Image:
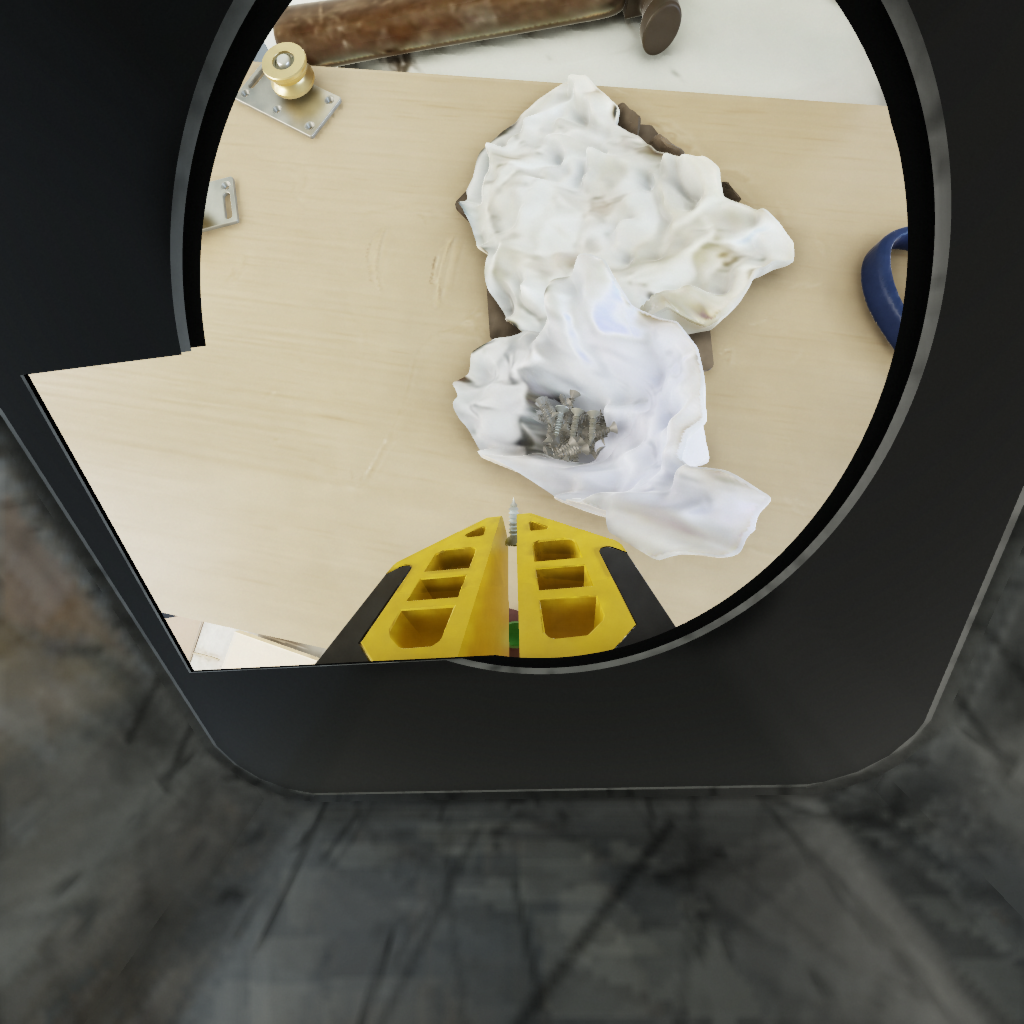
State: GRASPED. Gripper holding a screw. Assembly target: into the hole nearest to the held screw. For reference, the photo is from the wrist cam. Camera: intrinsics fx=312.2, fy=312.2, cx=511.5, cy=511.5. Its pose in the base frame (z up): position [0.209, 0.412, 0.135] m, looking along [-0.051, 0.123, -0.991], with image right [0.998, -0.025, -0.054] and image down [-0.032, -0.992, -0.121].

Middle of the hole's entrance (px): (515, 634)
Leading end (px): (513, 545)
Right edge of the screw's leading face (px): (524, 544)
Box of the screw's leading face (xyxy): [503, 542, 524, 548]
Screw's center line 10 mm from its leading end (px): (513, 516)
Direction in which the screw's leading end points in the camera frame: [0.01, 0.98, 0.19]
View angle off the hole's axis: 47 degrees
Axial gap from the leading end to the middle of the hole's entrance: 29 mm
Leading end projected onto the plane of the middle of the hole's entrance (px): (517, 613)
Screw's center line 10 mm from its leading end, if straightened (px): (512, 518)
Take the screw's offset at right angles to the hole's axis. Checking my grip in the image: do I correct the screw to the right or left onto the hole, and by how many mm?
Left, 1 mm
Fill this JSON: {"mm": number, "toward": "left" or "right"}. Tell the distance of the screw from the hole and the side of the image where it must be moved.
{"mm": 1, "toward": "left"}
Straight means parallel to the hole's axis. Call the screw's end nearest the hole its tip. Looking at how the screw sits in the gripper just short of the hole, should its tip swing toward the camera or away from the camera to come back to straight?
Its tip should swing 11° away from the camera.
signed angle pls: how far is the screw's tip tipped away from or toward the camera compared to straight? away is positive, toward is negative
-11°
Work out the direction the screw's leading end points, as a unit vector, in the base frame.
[-0.03, -0.95, -0.30]
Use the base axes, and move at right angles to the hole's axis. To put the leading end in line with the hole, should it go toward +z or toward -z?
+z
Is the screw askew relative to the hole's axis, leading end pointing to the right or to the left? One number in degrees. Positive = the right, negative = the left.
-3
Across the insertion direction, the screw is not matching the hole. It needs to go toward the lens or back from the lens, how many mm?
Toward the lens, 11 mm.
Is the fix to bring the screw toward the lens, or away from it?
Toward the lens, 11 mm.
